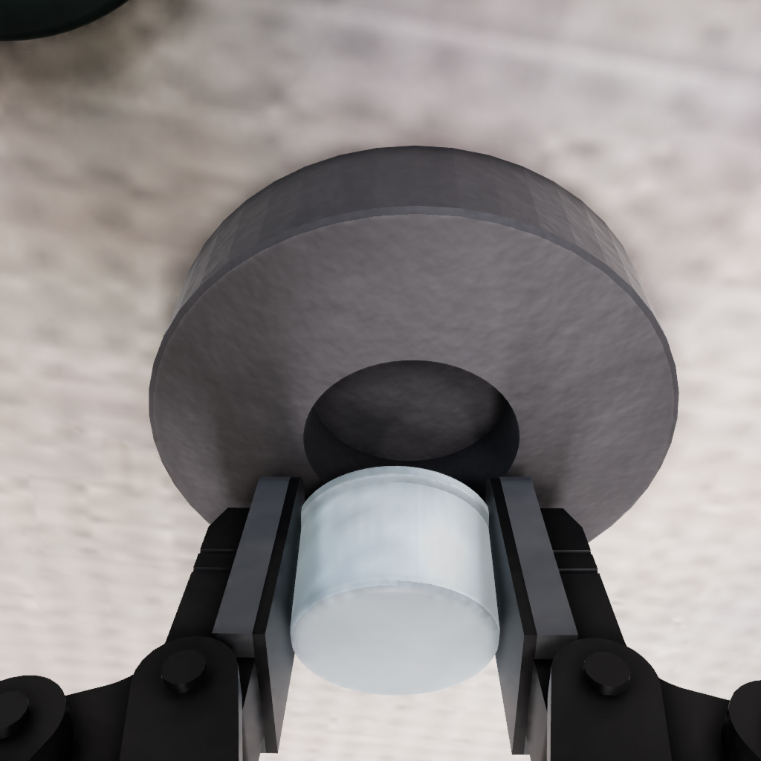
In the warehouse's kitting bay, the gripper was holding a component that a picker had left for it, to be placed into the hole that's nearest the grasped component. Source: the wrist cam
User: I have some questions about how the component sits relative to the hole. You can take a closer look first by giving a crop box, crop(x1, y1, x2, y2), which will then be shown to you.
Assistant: crop(130, 240, 590, 700)
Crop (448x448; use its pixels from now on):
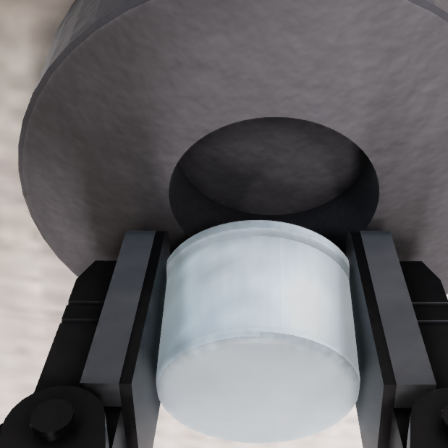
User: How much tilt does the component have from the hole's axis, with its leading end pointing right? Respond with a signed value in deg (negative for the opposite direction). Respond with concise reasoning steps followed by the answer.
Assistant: Leading end at [257, 284]
20 mm back along its center line: [257, 387]
If it were straight, that would be at [257, 386]
The difference has a component of 0.1 px right
At about 6.38 px/mm, that's 0.1 / 6.38 = 0.0 mm
Its back end leans asin(0.0 / 20) = 0° that way
So: 0
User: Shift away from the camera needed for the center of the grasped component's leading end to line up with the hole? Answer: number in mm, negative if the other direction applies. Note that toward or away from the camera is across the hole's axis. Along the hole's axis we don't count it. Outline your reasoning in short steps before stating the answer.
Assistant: Leading end at [257, 284], hole at [273, 198]
Gap along the axis ≈ 4.6 mm
Pushed straight in, it lands at [257, 264]
Its miss has a component of 65.7 px away from the camera
Scale that way ≈ 3.89 px/mm
Offset = 65.7 / 3.89 = 16.9 mm
So: -16.9
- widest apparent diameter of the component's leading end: 193 px
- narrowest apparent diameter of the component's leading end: 121 px
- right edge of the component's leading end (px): [354, 284]
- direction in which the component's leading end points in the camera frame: [0.02, -0.65, 0.76]
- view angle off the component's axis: 52 degrees
